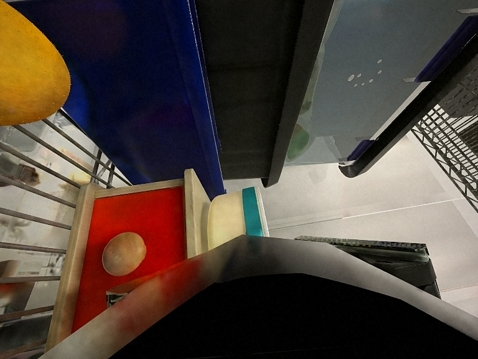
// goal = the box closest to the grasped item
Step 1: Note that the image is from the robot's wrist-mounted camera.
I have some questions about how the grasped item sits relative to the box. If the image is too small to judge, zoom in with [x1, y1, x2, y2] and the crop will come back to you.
[110, 70, 390, 350]
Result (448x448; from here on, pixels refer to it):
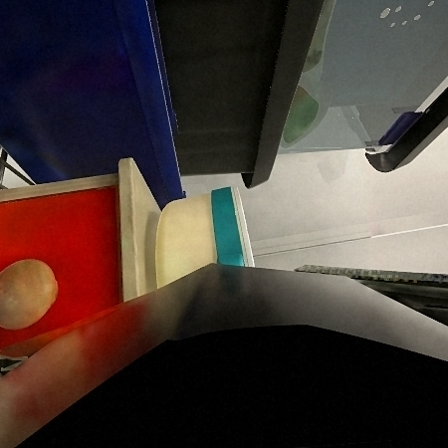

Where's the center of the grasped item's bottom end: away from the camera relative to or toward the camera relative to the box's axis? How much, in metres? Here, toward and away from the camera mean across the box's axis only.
Unclear from this view: probably between 0.0160 m toward and 0.0060 m away. A closer look or another angle would help.

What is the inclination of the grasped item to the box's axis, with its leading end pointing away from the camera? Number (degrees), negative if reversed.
7.8
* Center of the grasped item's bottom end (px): (175, 277)
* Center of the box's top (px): (159, 282)
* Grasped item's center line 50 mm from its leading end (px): (238, 267)
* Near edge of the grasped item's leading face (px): (154, 280)
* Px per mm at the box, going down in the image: 1.4
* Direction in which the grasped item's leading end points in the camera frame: [-0.98, 0.18, 0.07]
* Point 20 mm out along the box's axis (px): (184, 278)
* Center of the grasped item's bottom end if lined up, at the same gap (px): (176, 279)
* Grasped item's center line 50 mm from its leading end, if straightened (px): (238, 267)
